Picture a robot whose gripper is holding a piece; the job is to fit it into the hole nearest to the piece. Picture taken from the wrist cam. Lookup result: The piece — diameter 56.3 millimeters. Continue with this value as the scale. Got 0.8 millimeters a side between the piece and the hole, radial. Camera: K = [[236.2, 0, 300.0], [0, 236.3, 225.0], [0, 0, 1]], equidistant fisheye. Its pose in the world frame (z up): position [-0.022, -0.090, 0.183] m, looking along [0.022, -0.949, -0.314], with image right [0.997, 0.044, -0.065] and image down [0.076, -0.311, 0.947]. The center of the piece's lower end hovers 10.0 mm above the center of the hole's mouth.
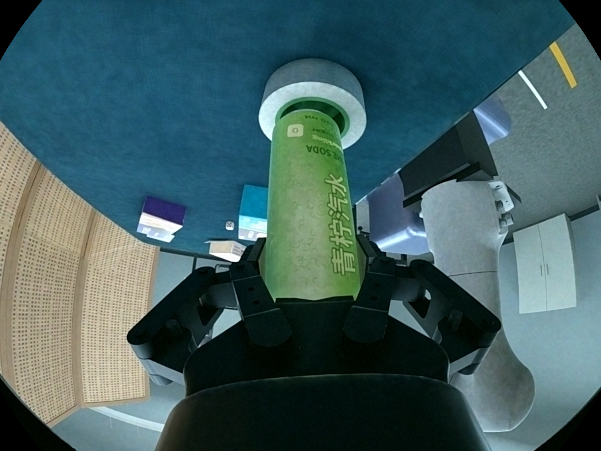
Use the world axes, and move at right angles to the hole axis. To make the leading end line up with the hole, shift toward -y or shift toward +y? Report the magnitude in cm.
0.19 cm -y

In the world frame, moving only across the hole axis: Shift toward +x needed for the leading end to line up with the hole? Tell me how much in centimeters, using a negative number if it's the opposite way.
0.55

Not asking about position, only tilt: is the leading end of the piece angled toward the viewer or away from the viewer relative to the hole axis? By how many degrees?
6 degrees away

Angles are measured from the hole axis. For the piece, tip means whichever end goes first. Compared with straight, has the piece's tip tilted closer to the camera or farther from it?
Farther from the camera.

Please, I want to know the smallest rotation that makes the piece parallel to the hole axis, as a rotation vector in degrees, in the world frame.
[6, -5, 0]

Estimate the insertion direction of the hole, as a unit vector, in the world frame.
[0.00, 0.00, -1.00]

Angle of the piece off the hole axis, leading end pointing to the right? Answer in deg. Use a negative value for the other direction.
-5

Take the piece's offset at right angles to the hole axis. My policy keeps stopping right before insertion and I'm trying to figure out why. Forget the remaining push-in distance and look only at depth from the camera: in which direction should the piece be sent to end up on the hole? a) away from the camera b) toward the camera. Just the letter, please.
a

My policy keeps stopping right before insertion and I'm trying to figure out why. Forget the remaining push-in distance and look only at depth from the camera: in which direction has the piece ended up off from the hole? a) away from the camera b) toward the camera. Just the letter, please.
b

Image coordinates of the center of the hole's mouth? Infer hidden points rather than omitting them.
[312, 124]

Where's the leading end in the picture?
[305, 130]

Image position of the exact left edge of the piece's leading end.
[276, 131]

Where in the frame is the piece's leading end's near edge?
[306, 107]

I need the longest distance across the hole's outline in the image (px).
65

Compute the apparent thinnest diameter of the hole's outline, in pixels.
43

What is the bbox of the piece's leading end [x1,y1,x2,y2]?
[276, 108, 334, 149]

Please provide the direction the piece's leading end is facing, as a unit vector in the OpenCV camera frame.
[-0.02, -0.91, 0.41]

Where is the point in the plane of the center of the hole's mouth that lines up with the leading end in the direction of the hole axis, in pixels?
[306, 122]

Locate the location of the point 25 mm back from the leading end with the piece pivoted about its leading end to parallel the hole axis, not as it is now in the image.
[303, 153]

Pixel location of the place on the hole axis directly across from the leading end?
[311, 132]
